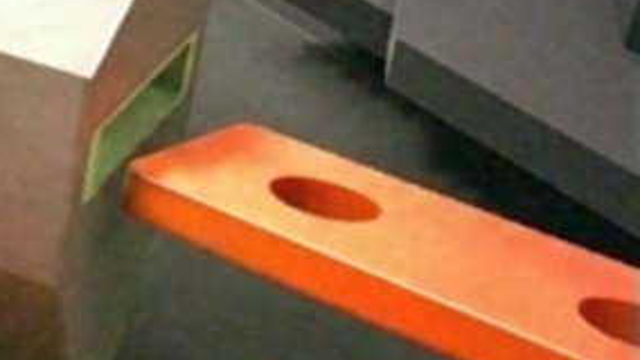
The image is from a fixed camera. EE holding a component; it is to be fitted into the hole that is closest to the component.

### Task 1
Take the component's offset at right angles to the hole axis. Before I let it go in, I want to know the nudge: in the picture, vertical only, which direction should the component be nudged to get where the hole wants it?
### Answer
Up
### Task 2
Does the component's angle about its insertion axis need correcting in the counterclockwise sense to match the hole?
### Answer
Yes.
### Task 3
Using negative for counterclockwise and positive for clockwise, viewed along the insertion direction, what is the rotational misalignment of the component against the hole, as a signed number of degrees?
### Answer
+7°
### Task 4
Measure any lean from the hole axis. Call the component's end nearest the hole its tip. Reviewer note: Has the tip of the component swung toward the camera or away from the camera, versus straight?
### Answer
The tip has swung 13° away from the camera.
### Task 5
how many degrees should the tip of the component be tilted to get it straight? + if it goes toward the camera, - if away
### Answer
+13°
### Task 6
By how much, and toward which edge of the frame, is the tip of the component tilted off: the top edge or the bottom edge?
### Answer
4° toward the top edge
